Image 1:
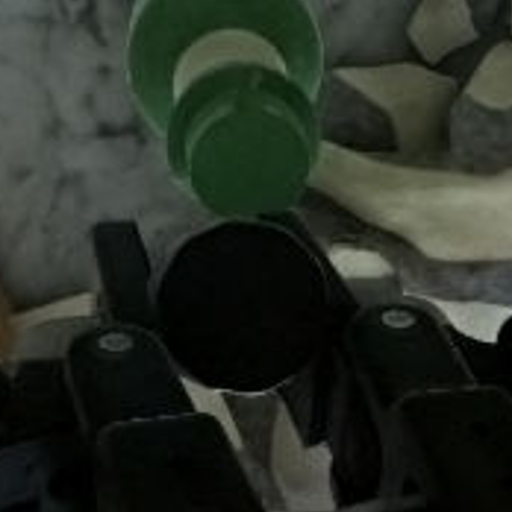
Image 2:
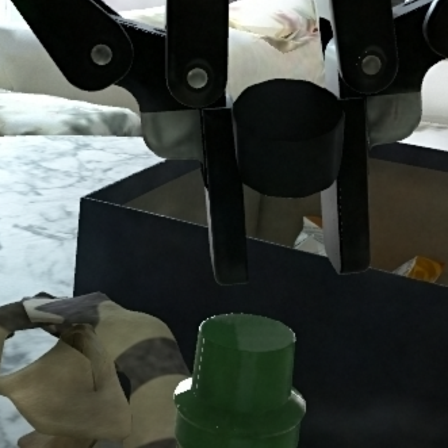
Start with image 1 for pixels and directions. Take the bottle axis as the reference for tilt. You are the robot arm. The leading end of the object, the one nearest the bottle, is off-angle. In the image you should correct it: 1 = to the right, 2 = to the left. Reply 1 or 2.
1
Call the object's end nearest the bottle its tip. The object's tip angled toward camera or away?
away
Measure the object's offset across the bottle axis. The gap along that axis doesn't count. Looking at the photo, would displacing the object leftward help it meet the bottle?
No
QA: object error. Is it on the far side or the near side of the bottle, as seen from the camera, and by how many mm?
Far side, 8.2 mm
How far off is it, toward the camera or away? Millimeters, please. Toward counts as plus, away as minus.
-8.2 mm
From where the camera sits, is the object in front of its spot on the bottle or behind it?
behind
